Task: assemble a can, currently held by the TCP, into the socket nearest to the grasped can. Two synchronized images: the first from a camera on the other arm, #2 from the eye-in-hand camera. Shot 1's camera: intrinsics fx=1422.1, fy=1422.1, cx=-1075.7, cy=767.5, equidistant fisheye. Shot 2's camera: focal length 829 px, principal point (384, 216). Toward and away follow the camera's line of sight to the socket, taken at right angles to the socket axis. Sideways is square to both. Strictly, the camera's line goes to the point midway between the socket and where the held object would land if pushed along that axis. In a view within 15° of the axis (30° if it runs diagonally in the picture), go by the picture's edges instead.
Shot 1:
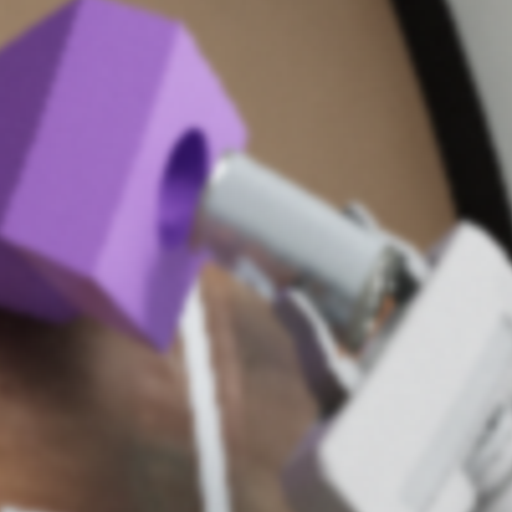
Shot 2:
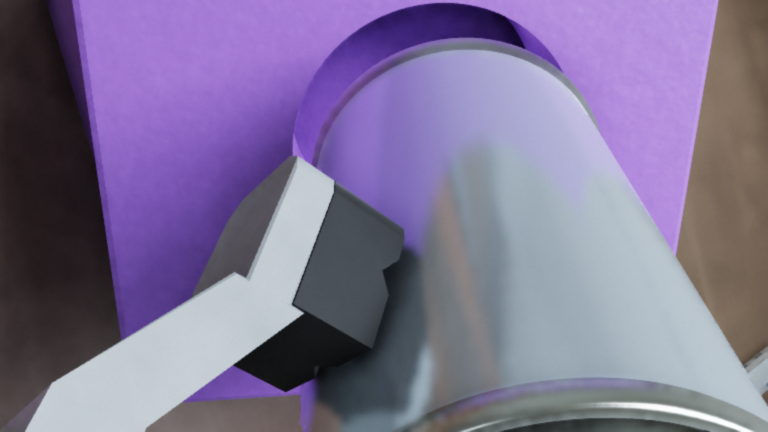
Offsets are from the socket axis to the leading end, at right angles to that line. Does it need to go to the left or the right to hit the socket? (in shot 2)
left
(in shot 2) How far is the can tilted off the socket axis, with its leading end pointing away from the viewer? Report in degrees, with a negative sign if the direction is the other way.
-3.6
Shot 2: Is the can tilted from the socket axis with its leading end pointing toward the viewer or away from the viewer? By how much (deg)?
3.6° toward
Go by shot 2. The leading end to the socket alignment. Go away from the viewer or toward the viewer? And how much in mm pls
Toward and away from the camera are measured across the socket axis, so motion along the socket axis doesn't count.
0.3 mm away
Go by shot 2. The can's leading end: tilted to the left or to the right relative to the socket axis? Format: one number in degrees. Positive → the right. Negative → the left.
7.2
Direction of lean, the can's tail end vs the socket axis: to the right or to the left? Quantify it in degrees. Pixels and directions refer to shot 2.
7.2° left
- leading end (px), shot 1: (213, 201)
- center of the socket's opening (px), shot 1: (183, 189)
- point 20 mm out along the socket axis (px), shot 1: (219, 205)
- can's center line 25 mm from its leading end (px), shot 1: (259, 228)
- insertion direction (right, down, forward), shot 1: [-0.33, -0.55, 0.77]
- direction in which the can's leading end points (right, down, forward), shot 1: [-0.41, -0.62, 0.67]
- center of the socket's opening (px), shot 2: (437, 149)
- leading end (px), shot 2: (456, 176)
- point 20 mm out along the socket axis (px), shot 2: (456, 185)
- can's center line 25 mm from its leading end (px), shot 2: (473, 249)
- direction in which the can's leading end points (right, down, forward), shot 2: [-0.04, -0.51, 0.86]
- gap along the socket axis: 16.8 mm
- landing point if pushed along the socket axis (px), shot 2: (439, 146)
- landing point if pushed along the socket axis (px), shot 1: (183, 187)
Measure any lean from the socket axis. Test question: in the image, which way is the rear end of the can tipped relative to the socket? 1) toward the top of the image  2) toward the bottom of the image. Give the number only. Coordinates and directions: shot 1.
2
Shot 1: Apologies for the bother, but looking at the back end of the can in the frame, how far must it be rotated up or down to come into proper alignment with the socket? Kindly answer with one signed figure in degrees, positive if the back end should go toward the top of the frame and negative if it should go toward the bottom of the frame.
+6.1°
